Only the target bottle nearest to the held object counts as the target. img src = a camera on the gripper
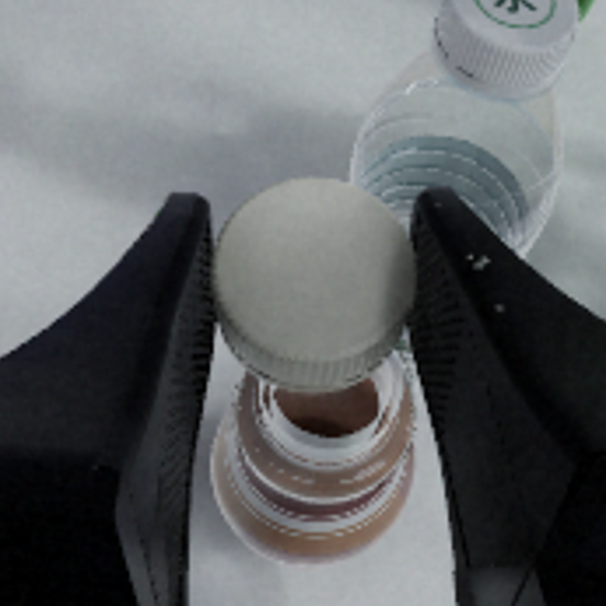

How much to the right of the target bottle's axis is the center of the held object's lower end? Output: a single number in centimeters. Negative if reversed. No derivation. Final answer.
-0.53

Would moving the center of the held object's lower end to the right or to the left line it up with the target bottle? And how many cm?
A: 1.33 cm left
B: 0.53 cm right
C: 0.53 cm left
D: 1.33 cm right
B

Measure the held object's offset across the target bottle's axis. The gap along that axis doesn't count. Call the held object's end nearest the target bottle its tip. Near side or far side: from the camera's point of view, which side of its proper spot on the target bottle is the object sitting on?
Far side

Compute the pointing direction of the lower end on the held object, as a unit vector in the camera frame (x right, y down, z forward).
[-0.01, 0.59, 0.81]

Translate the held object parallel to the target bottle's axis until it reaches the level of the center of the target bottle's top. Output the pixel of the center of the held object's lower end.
(309, 324)

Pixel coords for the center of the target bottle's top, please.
(331, 378)

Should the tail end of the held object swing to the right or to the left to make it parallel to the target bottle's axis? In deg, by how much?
0 degrees

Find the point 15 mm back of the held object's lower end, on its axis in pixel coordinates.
(313, 265)

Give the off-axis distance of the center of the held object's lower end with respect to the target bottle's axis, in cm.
1.10 cm
